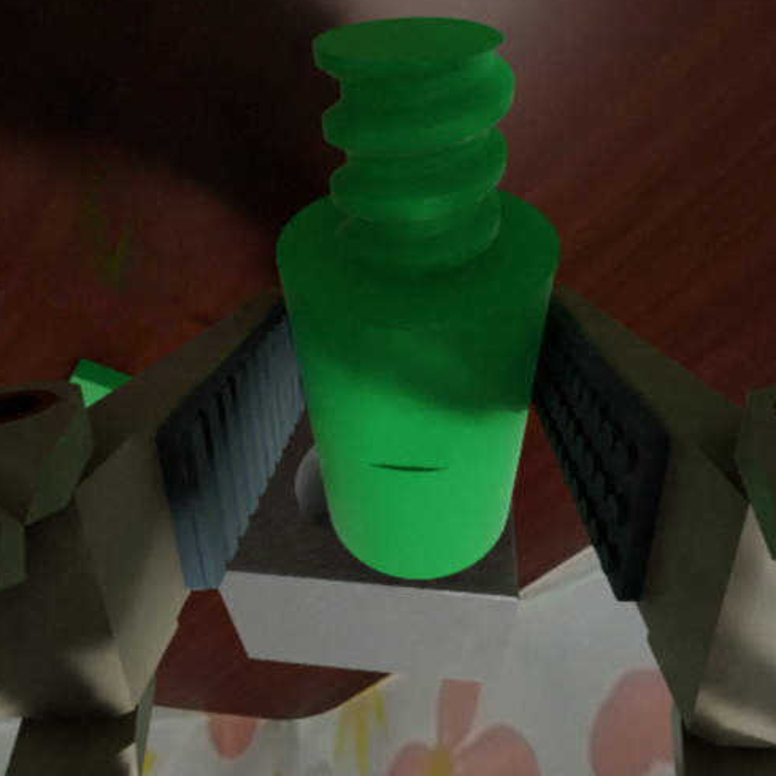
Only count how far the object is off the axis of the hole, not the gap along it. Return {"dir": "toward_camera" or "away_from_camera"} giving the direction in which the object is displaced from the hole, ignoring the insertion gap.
{"dir": "toward_camera"}

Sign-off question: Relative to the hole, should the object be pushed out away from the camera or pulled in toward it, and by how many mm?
Out away from the camera, 34 mm

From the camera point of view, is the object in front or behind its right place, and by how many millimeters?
In front, 34 mm

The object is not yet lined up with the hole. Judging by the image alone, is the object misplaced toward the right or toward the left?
Toward the right

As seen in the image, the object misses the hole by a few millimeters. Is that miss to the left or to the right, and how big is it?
To the right, 13 mm

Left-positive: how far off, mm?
-13 mm

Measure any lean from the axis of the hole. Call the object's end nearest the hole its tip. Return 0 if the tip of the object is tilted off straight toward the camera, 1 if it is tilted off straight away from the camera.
1
